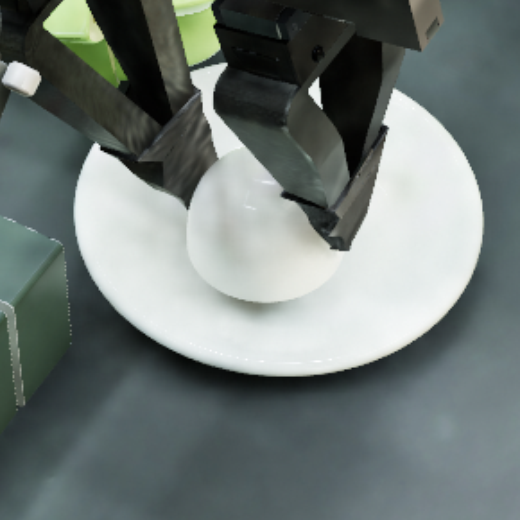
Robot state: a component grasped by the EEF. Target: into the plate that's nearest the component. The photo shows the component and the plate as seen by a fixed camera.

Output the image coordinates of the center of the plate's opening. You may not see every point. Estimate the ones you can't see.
[281, 207]
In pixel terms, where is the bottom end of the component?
[266, 243]
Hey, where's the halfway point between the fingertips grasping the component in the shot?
[273, 221]
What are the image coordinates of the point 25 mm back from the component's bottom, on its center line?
[265, 173]
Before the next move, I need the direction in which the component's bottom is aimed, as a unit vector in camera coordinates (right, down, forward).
[-0.04, 0.60, 0.80]
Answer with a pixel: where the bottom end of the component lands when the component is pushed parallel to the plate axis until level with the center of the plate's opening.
[266, 247]
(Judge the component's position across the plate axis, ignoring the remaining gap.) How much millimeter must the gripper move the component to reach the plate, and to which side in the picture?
3.5 mm to the right
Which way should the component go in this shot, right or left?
It should go right.
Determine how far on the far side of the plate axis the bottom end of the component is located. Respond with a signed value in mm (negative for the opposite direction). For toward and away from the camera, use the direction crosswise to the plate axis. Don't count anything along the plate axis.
-12.9
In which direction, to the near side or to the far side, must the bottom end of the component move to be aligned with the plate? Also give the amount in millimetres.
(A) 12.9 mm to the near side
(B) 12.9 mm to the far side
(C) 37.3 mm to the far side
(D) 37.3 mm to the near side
B
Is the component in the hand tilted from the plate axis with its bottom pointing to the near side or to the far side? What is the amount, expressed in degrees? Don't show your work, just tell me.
near side, 1.2°
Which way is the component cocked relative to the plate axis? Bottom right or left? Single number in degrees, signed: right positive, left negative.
1.4
